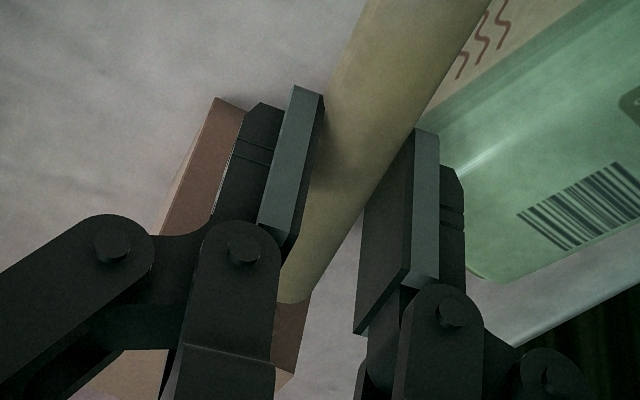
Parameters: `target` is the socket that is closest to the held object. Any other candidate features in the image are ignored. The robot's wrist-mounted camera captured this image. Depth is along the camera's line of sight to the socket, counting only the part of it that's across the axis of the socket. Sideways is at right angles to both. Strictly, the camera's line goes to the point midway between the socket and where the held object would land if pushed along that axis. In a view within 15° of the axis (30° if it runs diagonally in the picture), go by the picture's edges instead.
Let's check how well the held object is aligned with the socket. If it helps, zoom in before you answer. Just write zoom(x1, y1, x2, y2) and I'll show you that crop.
zoom(180, 100, 480, 400)
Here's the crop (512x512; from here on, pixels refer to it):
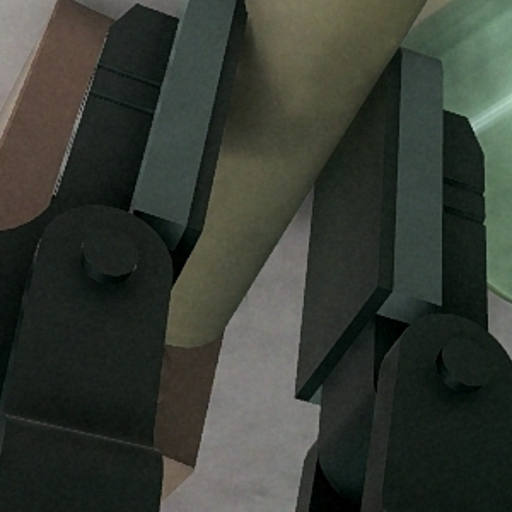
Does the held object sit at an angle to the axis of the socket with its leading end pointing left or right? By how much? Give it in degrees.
7 degrees right
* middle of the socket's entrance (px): (117, 360)
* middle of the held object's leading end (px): (165, 306)
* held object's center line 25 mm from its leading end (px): (218, 207)
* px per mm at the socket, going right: 6.4
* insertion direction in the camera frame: [-0.43, 0.55, 0.71]
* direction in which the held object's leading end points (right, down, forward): [-0.32, 0.60, 0.73]
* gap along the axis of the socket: 18.4 mm
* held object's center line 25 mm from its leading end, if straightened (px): (239, 216)
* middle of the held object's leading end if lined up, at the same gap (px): (162, 304)
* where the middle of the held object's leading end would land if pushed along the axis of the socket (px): (119, 362)
